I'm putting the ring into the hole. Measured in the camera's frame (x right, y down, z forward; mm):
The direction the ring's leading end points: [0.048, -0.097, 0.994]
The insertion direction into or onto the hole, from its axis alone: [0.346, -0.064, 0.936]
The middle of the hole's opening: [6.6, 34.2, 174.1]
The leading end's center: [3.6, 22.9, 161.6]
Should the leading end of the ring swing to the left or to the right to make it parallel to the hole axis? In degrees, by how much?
right, 17°
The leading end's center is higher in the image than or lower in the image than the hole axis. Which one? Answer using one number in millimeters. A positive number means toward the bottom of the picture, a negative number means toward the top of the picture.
-12
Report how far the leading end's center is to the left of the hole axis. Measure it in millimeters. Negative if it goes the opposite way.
-1
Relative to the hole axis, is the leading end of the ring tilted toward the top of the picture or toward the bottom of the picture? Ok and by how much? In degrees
up, 2°
